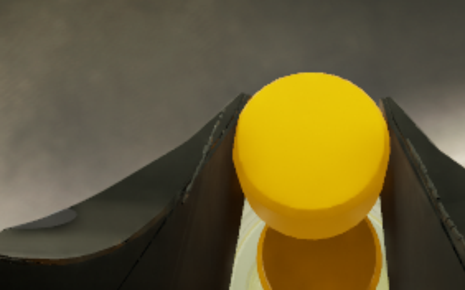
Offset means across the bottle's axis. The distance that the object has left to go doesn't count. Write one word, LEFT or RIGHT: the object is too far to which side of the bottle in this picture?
LEFT
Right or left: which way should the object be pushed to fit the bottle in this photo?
It should be pushed to the right.
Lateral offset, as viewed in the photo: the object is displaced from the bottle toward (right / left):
Left
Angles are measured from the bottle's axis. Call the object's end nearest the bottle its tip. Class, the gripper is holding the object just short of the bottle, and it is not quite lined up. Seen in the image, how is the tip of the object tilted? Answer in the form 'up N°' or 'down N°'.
down 6°
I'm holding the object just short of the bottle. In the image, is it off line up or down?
up
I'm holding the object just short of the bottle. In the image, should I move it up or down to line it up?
down
